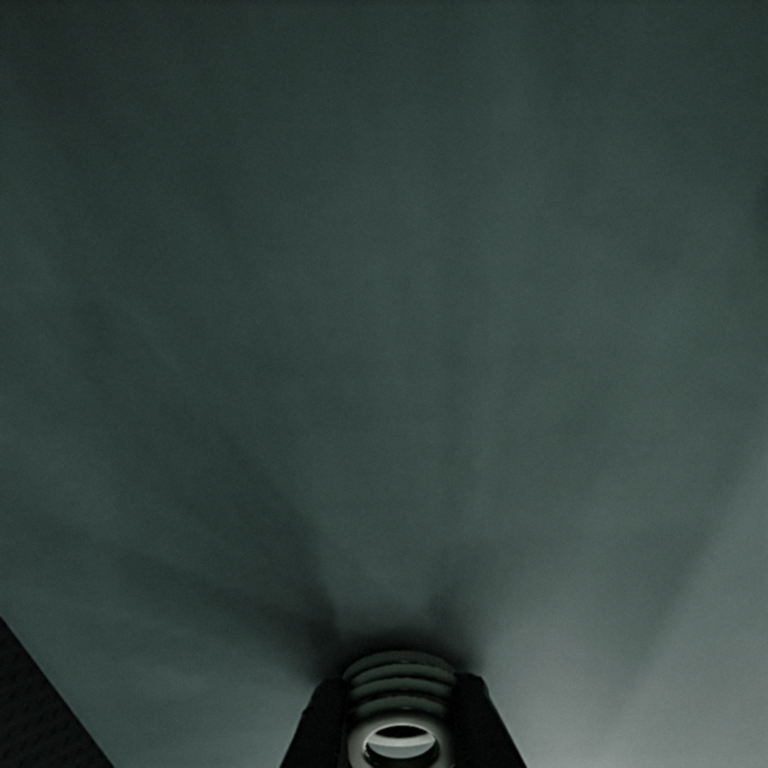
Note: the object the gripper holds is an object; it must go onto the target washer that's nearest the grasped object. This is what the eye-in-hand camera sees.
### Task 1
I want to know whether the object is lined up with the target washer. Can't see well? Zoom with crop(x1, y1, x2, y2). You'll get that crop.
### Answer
crop(310, 518, 560, 768)
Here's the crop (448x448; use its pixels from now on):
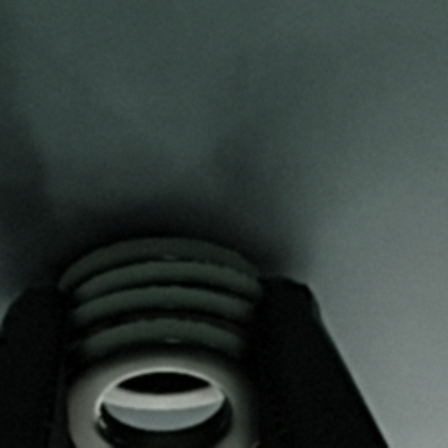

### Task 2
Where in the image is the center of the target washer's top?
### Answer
[162, 364]

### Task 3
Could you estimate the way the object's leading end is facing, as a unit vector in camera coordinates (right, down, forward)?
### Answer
[0.00, -0.43, 0.90]

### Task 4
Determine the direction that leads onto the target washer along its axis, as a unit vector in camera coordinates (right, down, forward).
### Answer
[0.00, -0.57, 0.82]

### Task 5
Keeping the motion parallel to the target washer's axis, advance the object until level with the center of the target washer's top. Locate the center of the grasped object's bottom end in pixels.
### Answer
[162, 366]

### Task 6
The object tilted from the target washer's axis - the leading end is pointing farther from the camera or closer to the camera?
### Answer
Farther

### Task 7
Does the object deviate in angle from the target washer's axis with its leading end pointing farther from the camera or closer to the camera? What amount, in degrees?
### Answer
Farther, 10 degrees
